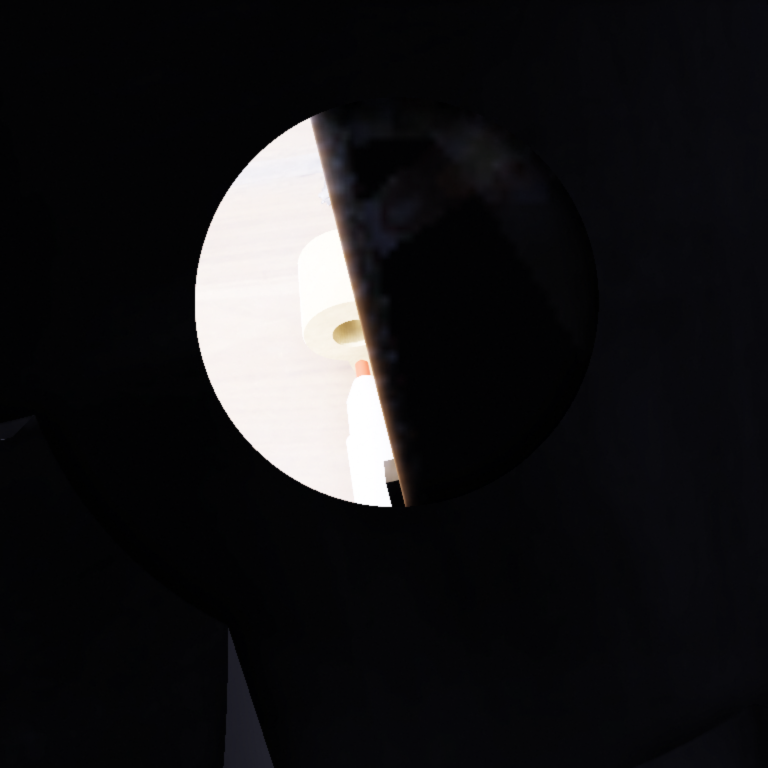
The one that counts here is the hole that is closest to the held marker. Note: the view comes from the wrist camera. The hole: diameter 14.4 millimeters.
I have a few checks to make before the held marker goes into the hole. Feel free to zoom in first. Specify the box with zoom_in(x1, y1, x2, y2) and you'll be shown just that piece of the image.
zoom_in(230, 270, 460, 500)
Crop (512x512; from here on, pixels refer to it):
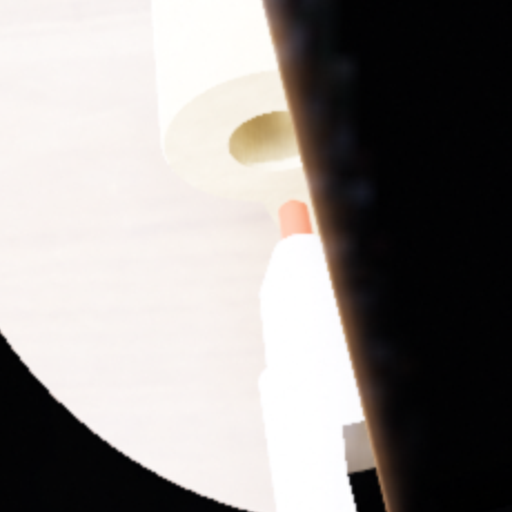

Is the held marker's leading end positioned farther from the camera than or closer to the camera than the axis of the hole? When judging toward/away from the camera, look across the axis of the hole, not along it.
Farther

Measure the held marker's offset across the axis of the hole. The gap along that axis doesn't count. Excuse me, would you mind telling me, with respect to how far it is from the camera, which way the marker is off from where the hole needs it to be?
Too far from the camera

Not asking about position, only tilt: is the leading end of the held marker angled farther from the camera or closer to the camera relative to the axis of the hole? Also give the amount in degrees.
1.4 degrees farther

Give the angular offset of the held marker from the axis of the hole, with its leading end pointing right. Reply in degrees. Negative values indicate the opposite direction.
-1.8

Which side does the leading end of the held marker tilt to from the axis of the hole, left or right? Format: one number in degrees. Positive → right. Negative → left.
-1.8

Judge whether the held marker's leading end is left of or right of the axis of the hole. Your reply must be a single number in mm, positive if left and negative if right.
0

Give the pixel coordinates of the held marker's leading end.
[290, 197]

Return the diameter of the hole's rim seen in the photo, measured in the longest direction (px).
105

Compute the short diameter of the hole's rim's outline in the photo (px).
59

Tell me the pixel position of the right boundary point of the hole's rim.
[332, 135]

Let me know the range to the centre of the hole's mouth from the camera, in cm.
13.2 cm

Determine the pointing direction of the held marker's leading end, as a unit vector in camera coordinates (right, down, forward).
[-0.17, -0.86, 0.47]

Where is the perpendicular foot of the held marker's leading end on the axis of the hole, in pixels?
[283, 161]

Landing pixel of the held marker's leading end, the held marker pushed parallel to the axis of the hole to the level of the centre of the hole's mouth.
[288, 178]

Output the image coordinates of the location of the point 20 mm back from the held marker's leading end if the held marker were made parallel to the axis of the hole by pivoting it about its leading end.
[308, 324]

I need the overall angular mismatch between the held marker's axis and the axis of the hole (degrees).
2.3
